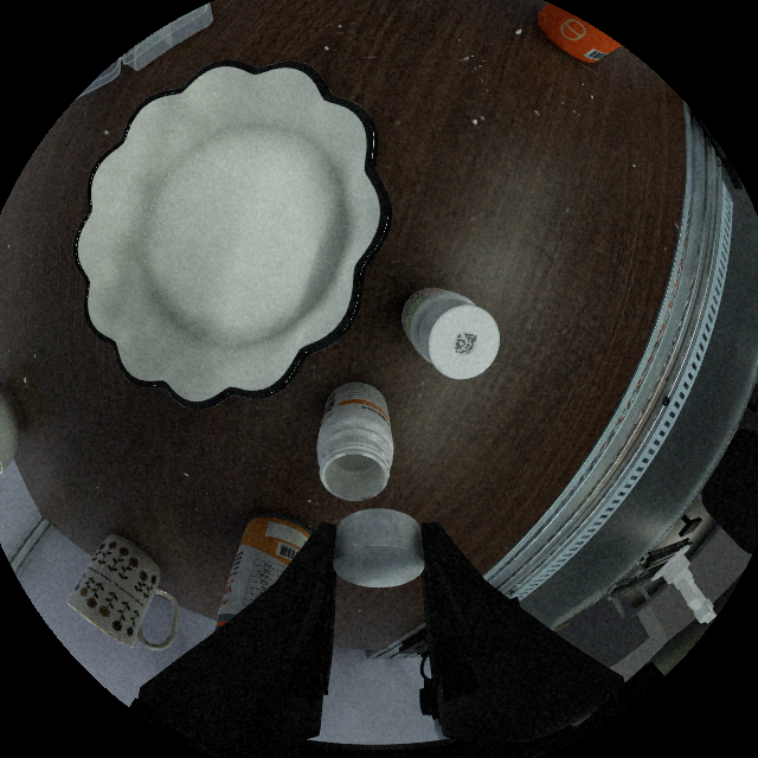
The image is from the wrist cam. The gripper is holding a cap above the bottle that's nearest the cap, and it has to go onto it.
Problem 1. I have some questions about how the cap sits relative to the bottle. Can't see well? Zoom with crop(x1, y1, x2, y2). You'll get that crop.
crop(270, 430, 440, 600)
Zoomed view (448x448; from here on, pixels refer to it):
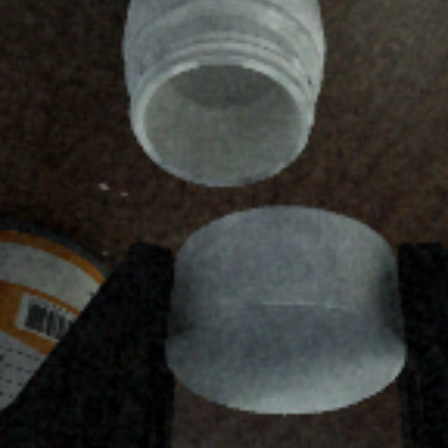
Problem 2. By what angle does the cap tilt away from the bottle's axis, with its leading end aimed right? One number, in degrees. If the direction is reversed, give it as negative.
3
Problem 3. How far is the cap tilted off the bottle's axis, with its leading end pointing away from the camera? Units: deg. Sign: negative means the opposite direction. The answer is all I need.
0
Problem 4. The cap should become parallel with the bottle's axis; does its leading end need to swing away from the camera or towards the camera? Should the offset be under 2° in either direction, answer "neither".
neither
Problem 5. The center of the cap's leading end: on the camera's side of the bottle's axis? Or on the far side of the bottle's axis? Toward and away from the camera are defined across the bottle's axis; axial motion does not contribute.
Far side
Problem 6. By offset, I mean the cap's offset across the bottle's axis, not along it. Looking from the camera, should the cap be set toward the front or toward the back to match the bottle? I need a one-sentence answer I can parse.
It should be set toward the front.
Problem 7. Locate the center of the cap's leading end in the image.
(285, 274)
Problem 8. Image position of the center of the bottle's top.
(222, 127)
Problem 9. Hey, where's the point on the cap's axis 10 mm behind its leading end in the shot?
(285, 335)
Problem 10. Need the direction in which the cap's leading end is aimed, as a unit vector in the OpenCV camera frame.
[0.00, -0.38, 0.93]
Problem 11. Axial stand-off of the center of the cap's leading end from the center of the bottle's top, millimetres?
16.8 mm
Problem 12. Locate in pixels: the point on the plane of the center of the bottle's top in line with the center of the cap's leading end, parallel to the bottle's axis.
(279, 187)
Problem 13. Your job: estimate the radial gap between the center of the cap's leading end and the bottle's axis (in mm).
15.1 mm
